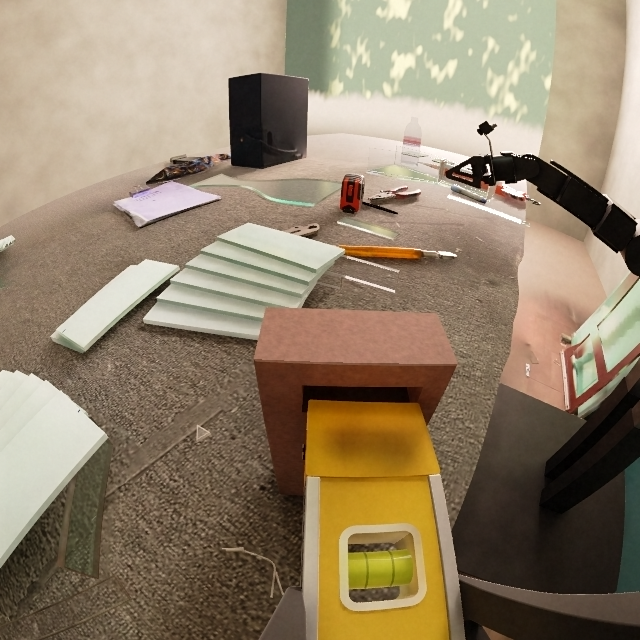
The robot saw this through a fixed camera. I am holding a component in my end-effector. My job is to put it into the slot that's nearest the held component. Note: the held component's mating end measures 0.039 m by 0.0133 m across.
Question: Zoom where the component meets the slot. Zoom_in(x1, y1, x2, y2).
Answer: zoom_in(150, 250, 540, 640)
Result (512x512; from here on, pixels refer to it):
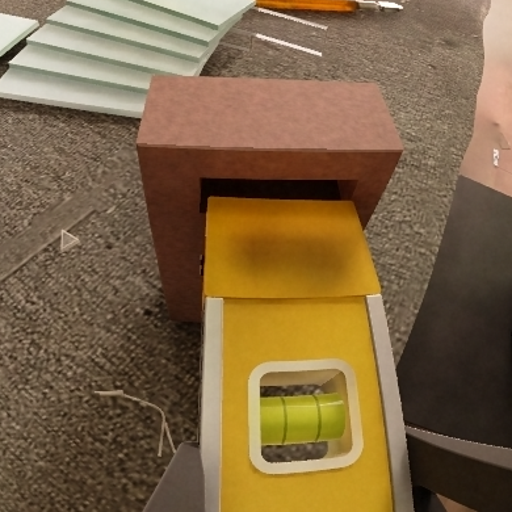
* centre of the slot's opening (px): x=277, y=198
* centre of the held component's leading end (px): x=280, y=207
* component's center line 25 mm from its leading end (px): x=287, y=292
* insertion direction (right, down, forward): [0.01, -0.62, 0.78]
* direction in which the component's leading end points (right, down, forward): [0.01, -0.62, 0.78]
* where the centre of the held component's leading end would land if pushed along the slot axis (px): x=279, y=203
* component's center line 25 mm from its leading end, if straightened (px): x=287, y=292
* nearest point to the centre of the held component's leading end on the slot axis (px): x=277, y=202
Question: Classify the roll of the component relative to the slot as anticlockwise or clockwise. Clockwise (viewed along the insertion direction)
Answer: clockwise
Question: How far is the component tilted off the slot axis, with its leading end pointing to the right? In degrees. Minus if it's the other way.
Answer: 0.0
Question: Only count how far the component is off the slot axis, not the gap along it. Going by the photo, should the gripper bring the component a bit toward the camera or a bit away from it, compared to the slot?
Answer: A bit toward the camera, 2.5 mm.
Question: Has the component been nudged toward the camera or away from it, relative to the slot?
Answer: Away from it
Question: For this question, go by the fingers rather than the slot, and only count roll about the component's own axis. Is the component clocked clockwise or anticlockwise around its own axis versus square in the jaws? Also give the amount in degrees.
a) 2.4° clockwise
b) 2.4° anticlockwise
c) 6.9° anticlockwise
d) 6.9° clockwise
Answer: b
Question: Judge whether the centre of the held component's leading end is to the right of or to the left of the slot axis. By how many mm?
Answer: 0.5 mm right
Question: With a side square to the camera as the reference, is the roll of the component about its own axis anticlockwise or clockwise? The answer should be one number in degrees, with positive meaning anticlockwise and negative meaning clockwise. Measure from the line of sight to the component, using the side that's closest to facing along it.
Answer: -13.5
